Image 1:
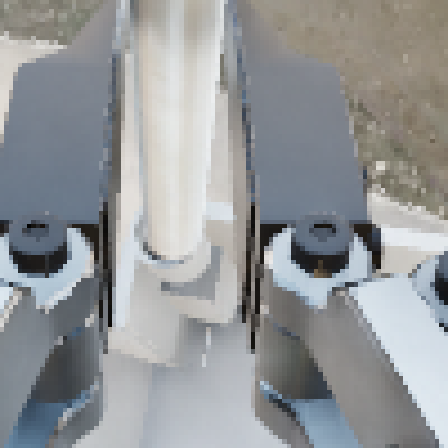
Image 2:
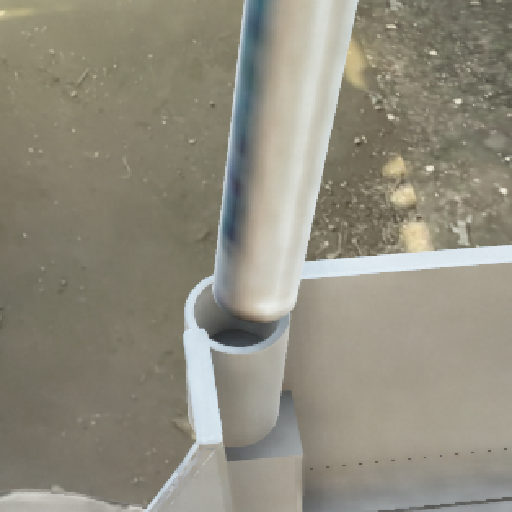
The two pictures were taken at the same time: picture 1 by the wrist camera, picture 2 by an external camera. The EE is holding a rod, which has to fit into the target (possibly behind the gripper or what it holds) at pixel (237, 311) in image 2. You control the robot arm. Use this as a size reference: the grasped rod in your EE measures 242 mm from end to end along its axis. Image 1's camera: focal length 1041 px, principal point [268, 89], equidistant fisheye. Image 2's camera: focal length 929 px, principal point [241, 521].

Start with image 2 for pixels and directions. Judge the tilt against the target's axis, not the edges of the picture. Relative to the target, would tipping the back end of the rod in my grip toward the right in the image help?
No
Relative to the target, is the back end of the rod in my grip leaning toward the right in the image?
Yes
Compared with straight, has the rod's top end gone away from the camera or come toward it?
Away
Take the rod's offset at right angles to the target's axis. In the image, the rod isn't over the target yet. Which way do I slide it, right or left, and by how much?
Left, 3 mm
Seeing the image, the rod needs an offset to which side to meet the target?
The left
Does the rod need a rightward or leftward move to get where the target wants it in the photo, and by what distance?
Leftward, 3 mm
